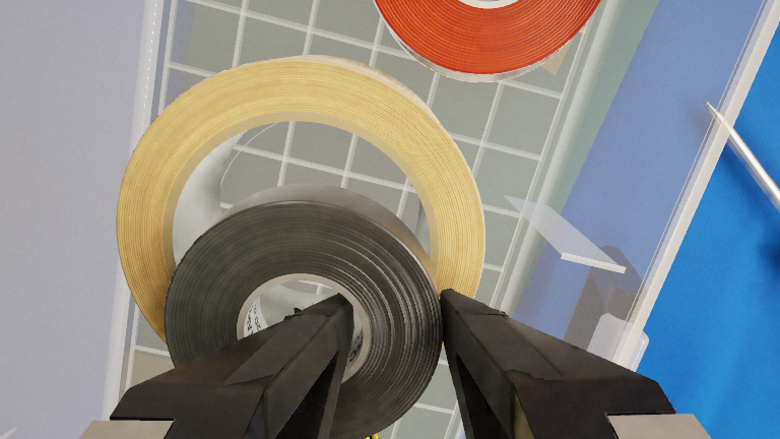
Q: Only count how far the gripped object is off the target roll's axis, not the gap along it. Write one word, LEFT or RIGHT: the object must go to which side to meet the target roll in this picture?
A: LEFT
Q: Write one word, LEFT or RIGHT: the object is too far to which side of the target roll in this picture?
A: RIGHT
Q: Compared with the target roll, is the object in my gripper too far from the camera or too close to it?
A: It's too far from the camera.
